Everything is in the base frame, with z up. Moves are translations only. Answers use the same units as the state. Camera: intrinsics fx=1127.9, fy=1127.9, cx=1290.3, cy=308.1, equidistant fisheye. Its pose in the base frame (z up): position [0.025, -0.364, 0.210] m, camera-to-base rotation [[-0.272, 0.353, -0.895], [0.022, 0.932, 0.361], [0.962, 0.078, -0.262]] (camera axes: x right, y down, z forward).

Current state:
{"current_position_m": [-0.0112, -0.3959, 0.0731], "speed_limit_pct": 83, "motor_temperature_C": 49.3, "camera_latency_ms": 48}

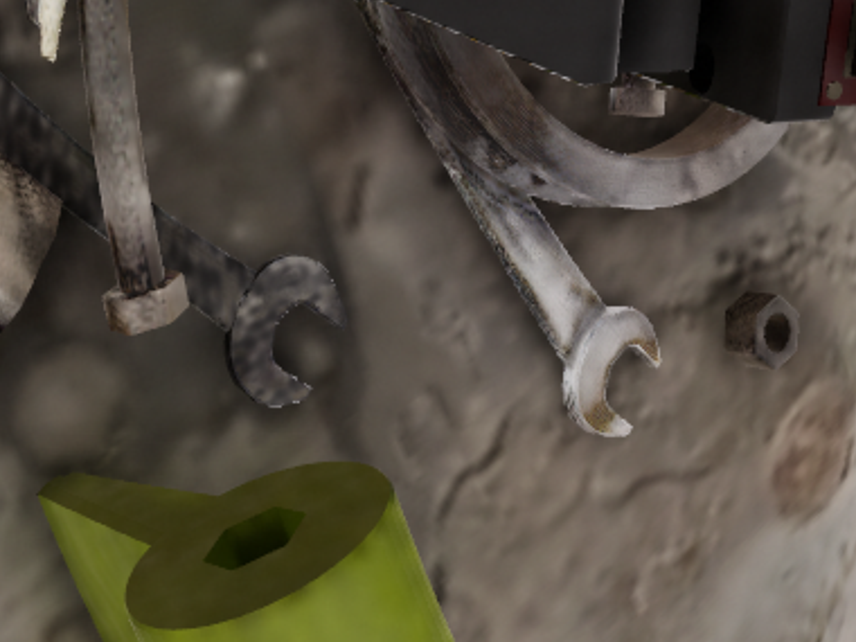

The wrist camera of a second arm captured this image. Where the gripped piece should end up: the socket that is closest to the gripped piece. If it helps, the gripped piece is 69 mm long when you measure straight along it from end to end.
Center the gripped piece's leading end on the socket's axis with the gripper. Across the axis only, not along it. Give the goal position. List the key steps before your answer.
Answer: Now at [-0.0112, -0.3959, 0.0731]
Move by [-0.0030, 0.0000, 0.0022]
x: -0.0112 - 0.0030 = -0.0142
y: -0.3959 + 0.0000 = -0.3959
z: 0.0731 + 0.0022 = 0.0753
Answer: [-0.0142, -0.3959, 0.0753]

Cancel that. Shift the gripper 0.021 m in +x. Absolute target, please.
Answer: [0.0098, -0.3959, 0.0731]
